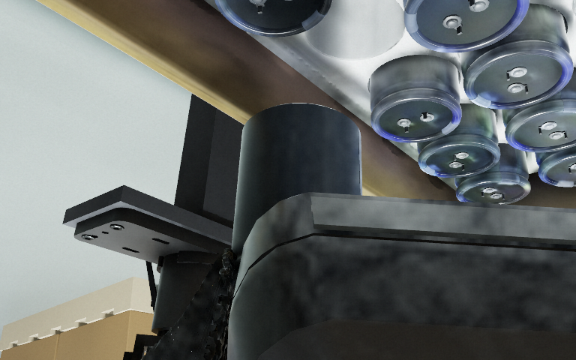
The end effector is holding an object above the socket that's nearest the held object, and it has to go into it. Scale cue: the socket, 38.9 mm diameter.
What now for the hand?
Shift the object 18 mm right and 11 mm to the far side. Then slide it straight in.
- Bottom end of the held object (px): (301, 135)
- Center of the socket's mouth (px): (353, 27)
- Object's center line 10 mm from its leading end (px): (300, 162)
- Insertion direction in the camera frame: [0.05, -0.90, 0.43]
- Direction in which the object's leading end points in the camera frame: [0.04, -0.89, 0.46]
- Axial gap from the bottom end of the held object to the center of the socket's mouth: 55 mm
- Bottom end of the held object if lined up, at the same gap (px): (353, 152)
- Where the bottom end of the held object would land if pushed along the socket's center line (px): (307, 6)
